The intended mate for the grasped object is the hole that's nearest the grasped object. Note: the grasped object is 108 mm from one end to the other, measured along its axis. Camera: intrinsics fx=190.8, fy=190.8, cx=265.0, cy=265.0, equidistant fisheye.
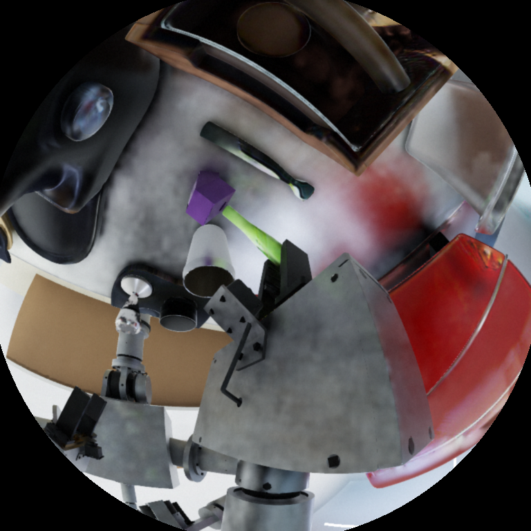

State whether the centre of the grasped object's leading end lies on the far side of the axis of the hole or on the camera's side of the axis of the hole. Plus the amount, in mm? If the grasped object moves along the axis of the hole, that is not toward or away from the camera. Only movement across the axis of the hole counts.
Unclear from this view: somewhere between 8.0 mm to the camera's side and 13.0 mm to the far side. A closer look or another angle would help.
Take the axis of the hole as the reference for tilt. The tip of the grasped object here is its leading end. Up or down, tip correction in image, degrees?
Down 2°
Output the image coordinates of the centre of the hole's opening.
[222, 206]
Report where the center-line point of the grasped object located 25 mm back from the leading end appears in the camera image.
[243, 224]
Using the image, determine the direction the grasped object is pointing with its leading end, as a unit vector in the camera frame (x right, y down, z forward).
[-0.76, -0.64, -0.16]
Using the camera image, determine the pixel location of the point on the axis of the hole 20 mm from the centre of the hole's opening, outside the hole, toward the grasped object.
[238, 218]
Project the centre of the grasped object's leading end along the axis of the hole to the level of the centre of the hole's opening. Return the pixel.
[222, 207]
